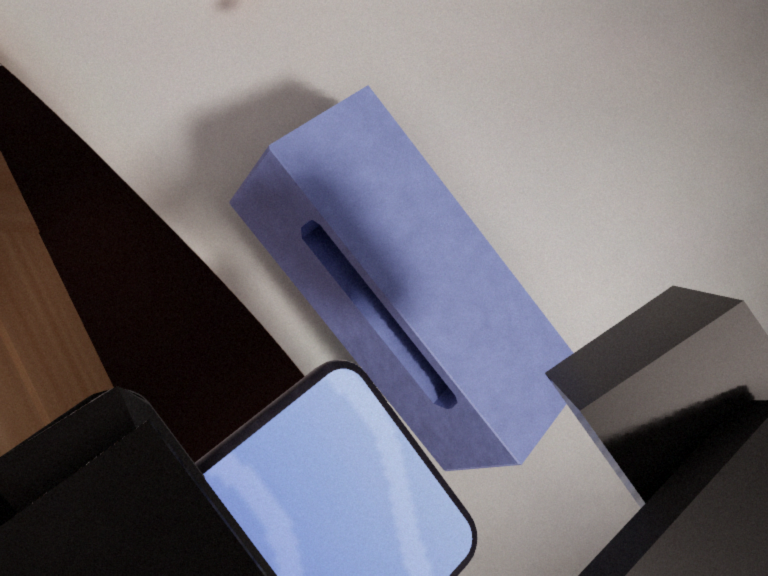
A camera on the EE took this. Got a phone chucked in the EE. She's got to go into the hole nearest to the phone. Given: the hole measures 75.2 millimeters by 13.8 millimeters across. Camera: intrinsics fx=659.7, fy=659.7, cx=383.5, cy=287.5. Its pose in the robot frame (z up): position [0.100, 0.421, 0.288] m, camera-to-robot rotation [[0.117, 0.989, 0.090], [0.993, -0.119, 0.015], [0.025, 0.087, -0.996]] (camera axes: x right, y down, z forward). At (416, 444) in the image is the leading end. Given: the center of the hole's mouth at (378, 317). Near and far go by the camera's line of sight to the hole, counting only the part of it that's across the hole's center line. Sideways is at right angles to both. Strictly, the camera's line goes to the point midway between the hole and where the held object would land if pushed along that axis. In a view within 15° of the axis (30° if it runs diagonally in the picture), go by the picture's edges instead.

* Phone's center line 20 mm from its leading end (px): (366, 490)
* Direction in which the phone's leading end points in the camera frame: [0.71, -0.53, 0.46]
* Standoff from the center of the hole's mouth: 22.9 mm
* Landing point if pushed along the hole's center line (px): (461, 393)
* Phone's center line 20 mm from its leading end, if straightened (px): (371, 494)
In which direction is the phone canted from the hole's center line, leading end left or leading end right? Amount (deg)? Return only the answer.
5° right
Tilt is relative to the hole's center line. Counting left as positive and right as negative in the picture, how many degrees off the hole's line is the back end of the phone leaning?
5°
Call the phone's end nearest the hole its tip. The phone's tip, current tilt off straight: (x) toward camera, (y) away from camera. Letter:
x
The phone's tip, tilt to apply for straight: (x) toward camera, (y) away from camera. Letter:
y
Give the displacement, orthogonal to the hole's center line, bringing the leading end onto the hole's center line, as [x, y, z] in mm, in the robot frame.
[-25.2, -22.4, -8.6]
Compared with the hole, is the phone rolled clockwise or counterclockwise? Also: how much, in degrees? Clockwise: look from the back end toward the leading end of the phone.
1° counterclockwise
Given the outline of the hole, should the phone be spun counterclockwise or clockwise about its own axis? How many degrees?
1° clockwise
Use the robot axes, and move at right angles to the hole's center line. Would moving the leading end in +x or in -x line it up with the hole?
-x
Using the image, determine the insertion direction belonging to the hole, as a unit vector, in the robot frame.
[-0.43, 0.70, -0.57]
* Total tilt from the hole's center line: 6°
